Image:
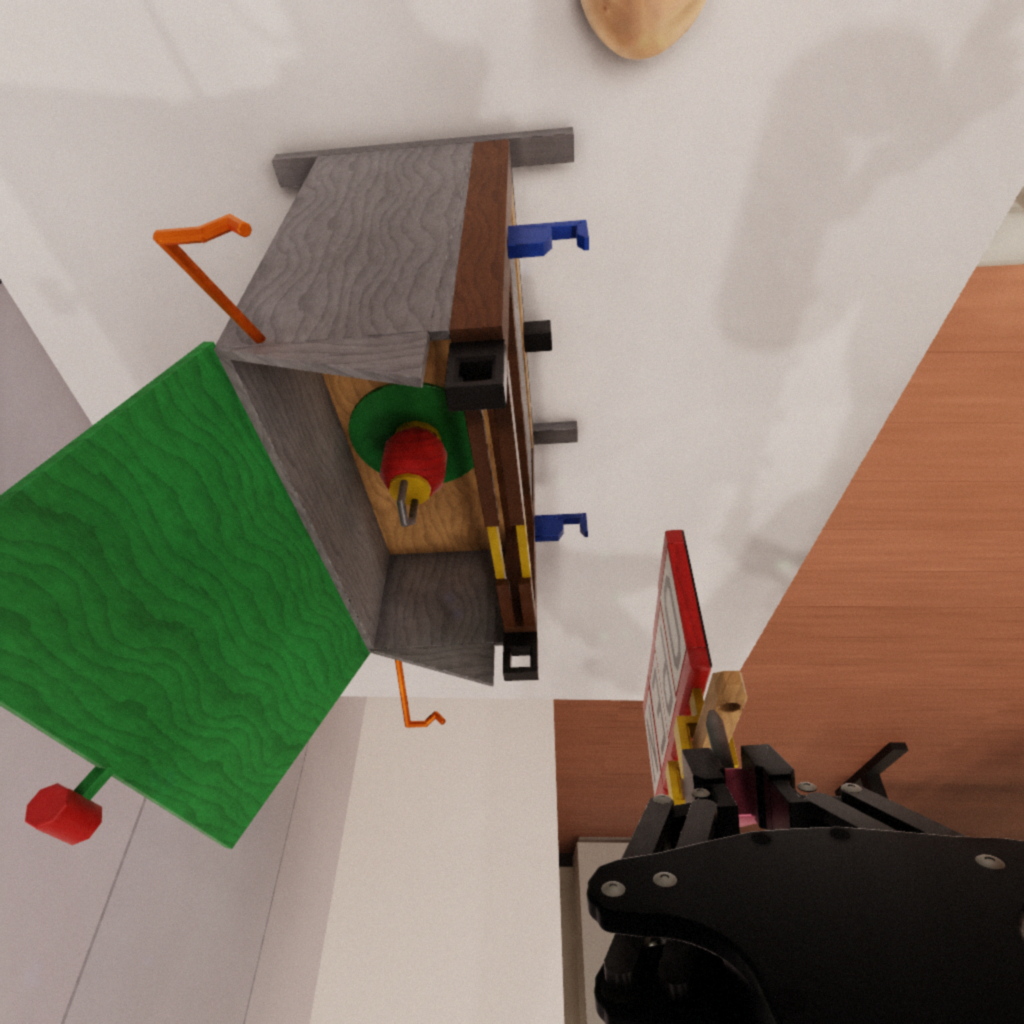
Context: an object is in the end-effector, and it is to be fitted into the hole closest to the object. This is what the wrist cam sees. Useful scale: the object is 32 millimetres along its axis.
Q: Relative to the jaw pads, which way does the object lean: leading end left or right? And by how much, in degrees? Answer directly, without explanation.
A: 0°
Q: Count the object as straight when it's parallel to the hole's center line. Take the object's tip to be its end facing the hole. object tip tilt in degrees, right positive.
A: -2
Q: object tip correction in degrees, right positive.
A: 2
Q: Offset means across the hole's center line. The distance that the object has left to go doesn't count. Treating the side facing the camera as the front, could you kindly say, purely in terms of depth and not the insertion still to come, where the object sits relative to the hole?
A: In front of it
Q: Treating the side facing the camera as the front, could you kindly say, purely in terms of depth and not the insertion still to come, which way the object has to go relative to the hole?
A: Toward the back
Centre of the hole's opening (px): [729, 707]
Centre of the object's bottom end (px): [711, 710]
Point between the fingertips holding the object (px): [726, 773]
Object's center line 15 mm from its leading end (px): [723, 760]
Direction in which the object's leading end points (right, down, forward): [-0.04, -0.78, 0.62]
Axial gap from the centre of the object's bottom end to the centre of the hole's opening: 2 mm
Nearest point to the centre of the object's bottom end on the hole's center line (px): [731, 714]
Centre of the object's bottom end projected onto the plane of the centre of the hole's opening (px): [710, 703]
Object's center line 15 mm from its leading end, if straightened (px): [721, 759]
